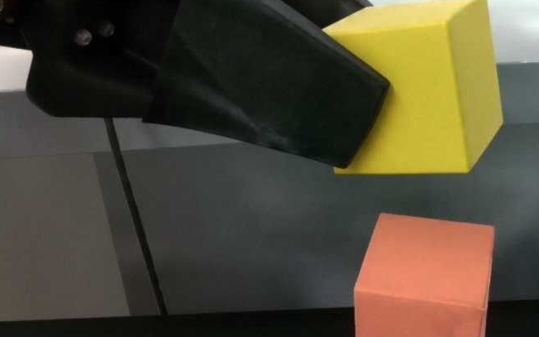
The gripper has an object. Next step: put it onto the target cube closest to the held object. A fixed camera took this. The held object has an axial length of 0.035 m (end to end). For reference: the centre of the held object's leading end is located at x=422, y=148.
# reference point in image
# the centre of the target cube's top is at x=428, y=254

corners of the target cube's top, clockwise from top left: x=379, y=211, x=495, y=224, x=487, y=307, x=352, y=289
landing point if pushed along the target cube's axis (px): x=419, y=258
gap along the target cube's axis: 36 mm

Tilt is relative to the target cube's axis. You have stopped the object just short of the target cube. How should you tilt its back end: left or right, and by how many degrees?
Right, 10.2°
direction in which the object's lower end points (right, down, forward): [0.16, 0.95, 0.28]
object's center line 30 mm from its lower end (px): x=404, y=32

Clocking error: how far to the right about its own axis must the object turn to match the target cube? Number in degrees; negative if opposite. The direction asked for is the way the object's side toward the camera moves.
9.9

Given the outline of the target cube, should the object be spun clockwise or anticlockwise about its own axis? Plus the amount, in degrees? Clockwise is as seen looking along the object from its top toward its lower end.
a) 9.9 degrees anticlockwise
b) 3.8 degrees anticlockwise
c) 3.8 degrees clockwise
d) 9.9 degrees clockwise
a
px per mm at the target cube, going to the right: 3.6
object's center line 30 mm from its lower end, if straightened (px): x=426, y=38

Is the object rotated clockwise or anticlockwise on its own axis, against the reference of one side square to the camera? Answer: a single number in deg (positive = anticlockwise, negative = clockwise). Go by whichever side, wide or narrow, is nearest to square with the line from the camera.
-22.2

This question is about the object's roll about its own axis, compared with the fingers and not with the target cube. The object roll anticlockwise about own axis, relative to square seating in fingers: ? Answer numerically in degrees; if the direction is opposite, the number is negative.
-6.9

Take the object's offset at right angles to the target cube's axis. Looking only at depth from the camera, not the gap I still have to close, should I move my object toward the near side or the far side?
Toward the far side.

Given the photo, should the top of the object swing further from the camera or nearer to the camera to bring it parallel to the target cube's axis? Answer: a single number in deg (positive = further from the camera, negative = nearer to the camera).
-11.5

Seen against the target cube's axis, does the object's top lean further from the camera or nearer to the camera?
further

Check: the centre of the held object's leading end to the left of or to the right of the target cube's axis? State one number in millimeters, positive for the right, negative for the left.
-2

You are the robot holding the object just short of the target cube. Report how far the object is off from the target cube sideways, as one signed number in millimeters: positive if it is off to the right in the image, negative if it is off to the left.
-2 mm
